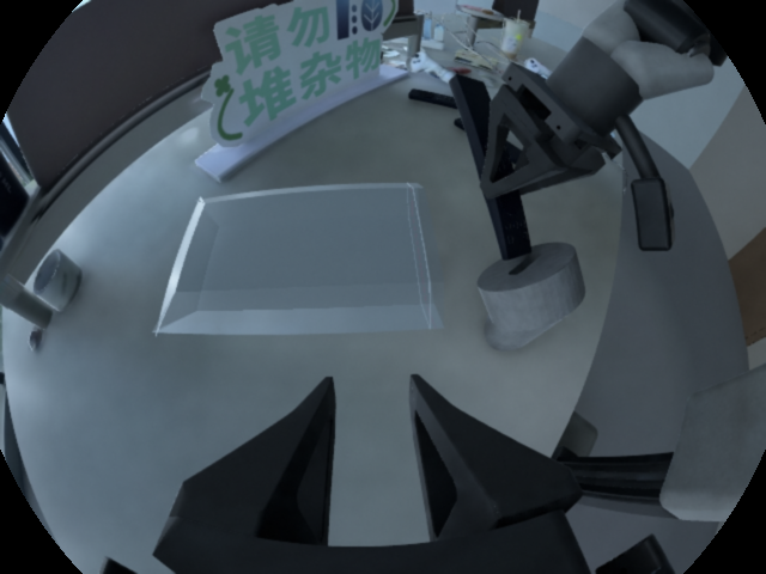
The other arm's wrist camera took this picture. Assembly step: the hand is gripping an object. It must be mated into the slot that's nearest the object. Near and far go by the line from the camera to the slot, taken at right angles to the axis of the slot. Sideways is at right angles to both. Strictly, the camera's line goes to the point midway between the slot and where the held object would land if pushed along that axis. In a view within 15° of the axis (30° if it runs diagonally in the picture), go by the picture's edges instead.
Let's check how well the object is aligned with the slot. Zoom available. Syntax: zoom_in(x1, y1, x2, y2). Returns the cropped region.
zoom_in(420, 120, 620, 320)
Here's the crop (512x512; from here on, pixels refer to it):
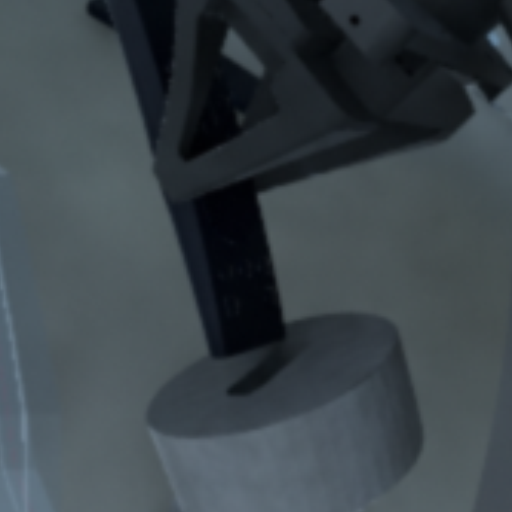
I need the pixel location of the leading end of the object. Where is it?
(248, 349)
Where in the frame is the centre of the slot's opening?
(269, 367)
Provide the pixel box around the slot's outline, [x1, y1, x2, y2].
[226, 341, 309, 395]
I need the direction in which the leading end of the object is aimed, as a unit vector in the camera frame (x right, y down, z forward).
[0.22, 0.97, 0.10]
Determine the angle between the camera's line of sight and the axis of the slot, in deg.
71°
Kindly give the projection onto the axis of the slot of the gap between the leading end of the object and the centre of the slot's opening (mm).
6.4 mm
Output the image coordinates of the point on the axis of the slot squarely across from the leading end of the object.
(262, 350)
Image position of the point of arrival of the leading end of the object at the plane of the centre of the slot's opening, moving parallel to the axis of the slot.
(254, 366)
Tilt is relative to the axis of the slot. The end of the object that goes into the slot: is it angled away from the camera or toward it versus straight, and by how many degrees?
Toward the camera, 12°
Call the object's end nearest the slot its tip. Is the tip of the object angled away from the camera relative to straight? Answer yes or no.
no
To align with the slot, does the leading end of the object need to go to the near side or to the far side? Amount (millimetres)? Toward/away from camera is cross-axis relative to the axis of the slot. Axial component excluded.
Hard to tell from this view: somewhere between 15.0 mm to the near side and 1.0 mm to the near side. I'd look again from closer, or from another side.
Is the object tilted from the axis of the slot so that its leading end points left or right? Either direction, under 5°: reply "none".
Left
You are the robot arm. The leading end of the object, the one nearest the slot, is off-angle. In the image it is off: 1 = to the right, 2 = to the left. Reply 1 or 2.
2
